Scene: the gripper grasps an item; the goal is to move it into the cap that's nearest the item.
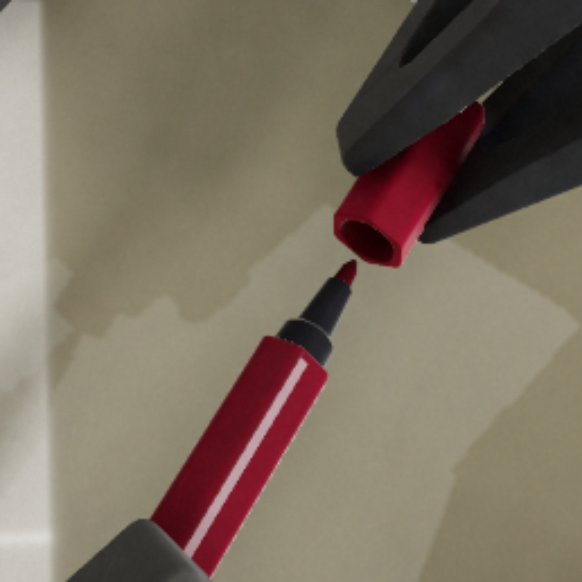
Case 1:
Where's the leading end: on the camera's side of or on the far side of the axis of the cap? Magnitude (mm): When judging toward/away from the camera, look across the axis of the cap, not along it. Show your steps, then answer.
Leading end at (355, 259), cap at (366, 241)
Gap along the axis ≈ 2.4 mm
Pushed straight in, it lands at (363, 246)
Its miss has a component of 5.8 px away from the camera
Scale that way ≈ 3.43 px/mm
Offset = 5.8 / 3.43 = 1.7 mm
Final answer: Far side, 1.7 mm
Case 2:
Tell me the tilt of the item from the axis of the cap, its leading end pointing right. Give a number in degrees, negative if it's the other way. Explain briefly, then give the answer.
Leading end at (355, 259)
30 mm back along its center line: (247, 438)
If it were straight, that would be at (243, 438)
The difference has a component of 3.3 px right
At about 7.97 px/mm, that's 3.3 / 7.97 = 0.4 mm
Its tail end leans asin(0.4 / 30) = 1° that way, so its leading end points left
Final answer: -1
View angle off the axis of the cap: 62°
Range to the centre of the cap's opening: 23.4 cm
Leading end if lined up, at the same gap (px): (358, 254)
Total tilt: 1°
